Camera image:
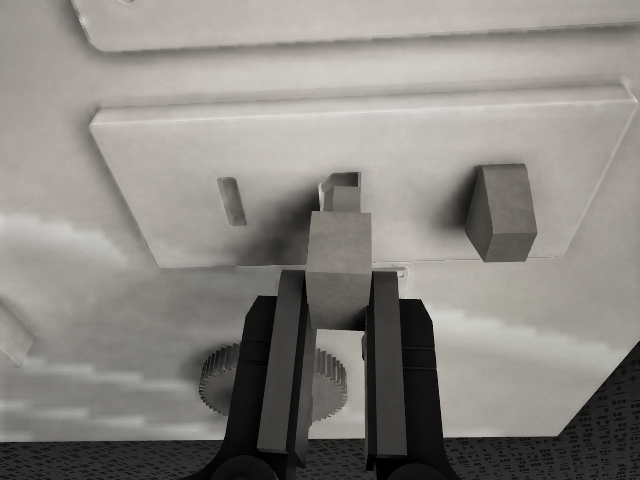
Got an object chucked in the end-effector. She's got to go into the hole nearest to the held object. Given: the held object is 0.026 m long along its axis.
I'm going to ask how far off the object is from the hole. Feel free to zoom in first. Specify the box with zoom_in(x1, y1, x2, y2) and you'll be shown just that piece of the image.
zoom_in(250, 170, 470, 390)
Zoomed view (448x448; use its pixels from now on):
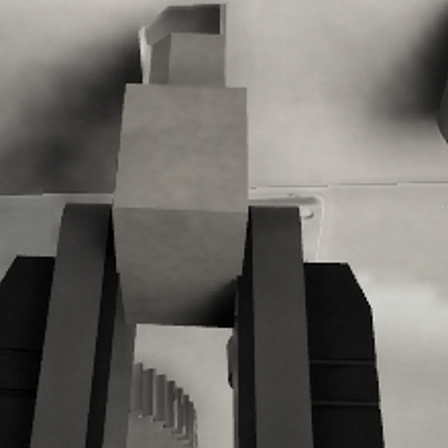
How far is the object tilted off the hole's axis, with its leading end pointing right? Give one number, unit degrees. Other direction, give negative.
+3.2
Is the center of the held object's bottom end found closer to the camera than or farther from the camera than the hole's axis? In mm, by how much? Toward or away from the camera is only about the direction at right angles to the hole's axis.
2.2 mm closer
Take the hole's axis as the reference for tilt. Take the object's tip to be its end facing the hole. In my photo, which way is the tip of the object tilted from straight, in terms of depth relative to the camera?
Toward the camera
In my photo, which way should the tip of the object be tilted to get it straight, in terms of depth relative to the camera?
Away from the camera
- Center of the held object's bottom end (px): (187, 85)
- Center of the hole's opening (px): (183, 65)
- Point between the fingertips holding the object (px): (181, 299)
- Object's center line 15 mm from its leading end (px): (183, 186)
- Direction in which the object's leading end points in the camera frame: [0.06, -0.76, 0.65]
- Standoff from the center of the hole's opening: 5.8 mm
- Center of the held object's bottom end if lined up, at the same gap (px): (184, 98)
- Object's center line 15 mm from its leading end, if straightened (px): (190, 183)
